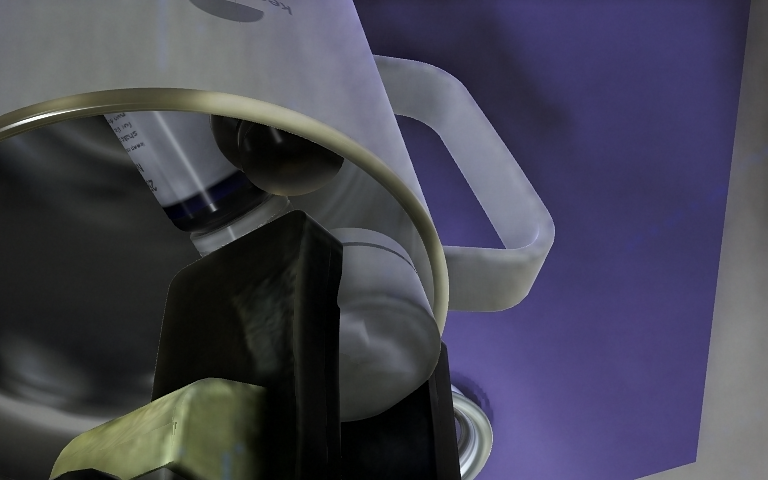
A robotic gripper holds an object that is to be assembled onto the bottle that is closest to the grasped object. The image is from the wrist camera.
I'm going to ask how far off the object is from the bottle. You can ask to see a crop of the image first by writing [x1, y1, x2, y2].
[190, 30, 600, 440]
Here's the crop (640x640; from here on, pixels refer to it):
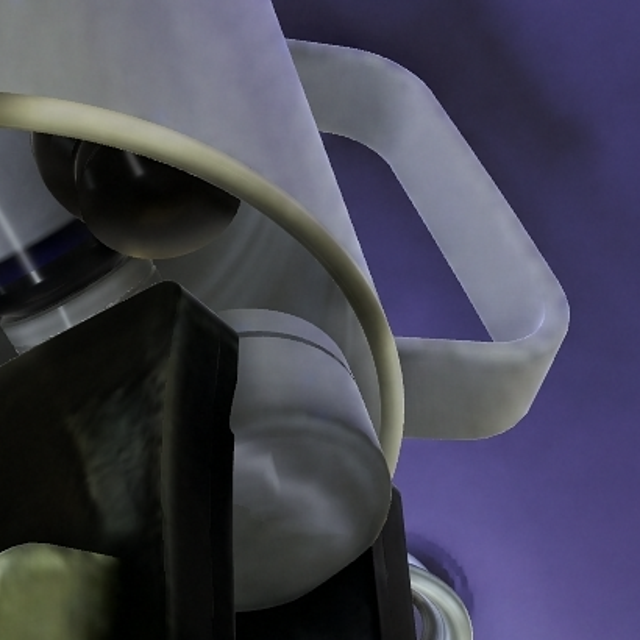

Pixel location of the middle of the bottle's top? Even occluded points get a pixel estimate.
(161, 195)

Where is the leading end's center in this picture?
(227, 408)

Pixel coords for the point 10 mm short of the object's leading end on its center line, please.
(253, 492)

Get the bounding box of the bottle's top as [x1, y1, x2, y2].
[78, 126, 243, 259]

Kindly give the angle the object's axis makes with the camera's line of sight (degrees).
43°

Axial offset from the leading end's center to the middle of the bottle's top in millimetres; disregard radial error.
28 mm

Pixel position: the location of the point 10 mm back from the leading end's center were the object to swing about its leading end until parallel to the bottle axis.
(246, 498)

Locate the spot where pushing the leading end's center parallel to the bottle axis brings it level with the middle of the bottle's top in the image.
(182, 205)

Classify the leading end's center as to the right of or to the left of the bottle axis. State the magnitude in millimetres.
right, 2 mm

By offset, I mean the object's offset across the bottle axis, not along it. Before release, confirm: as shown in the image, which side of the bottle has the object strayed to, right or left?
Right

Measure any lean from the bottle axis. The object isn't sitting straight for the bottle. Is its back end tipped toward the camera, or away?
Toward

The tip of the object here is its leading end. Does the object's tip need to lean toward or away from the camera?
It needs to lean toward the camera.

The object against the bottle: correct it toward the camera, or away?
toward the camera

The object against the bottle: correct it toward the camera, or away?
toward the camera

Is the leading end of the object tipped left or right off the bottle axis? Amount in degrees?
left, 3°
